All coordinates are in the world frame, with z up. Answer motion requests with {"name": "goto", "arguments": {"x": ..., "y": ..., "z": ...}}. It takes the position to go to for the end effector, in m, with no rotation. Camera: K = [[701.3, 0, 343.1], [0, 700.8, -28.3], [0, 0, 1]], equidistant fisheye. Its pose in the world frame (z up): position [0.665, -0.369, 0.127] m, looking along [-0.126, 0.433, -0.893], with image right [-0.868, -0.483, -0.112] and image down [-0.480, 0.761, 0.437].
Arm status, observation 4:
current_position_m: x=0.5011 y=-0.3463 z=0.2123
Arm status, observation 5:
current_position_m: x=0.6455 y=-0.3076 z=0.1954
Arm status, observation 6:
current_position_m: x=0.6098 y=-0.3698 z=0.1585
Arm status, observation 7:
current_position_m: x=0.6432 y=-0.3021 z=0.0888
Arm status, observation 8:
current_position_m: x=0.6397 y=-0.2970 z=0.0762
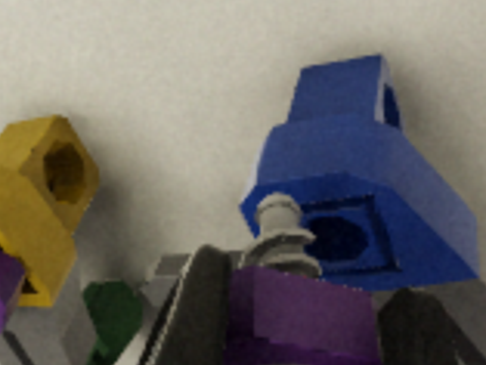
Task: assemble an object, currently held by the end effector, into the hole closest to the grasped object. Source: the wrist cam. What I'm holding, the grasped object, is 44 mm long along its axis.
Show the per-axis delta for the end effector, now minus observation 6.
x=0.0299 y=0.0728 z=-0.0823
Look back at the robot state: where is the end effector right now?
x=0.6397 y=-0.2970 z=0.0762
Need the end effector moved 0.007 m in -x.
{"name": "goto", "arguments": {"x": 0.6327, "y": -0.2970, "z": 0.0762}}
